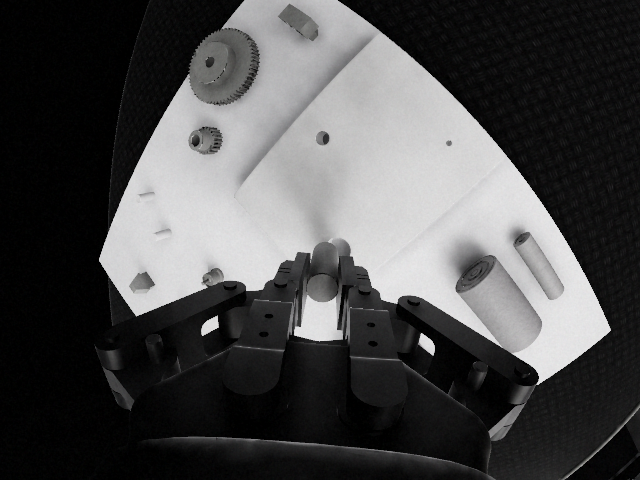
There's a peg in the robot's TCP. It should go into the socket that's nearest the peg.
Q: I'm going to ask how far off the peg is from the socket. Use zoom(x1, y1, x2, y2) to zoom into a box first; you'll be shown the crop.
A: zoom(250, 210, 370, 330)
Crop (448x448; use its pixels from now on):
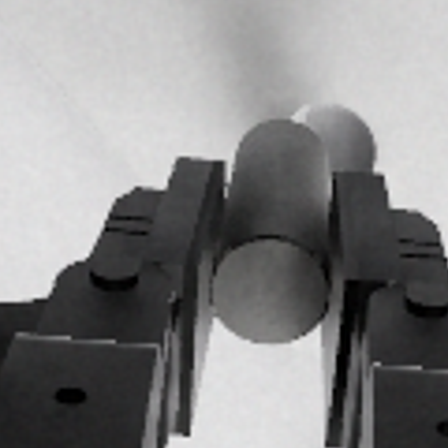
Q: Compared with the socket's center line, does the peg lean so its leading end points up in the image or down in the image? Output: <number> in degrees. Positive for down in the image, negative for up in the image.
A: -2
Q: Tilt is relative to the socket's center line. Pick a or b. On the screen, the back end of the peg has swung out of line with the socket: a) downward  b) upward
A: a
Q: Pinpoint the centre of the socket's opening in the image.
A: [328, 150]
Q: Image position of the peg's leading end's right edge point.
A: [328, 163]
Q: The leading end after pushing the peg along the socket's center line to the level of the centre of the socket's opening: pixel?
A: [300, 144]
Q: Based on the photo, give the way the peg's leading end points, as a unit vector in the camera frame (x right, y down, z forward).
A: [0.05, -0.29, 0.96]
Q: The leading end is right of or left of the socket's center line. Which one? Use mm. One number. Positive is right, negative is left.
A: -5.0
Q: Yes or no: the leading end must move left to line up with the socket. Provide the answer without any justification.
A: no
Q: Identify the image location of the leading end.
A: [281, 162]
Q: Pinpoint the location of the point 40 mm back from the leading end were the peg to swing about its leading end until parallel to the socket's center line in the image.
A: [188, 249]
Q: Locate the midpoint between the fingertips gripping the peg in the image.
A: [273, 251]
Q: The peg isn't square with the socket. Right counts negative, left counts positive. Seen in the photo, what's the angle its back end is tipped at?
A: -16°
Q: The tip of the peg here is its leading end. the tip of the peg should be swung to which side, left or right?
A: right
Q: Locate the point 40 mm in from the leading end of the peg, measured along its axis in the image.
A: [272, 263]
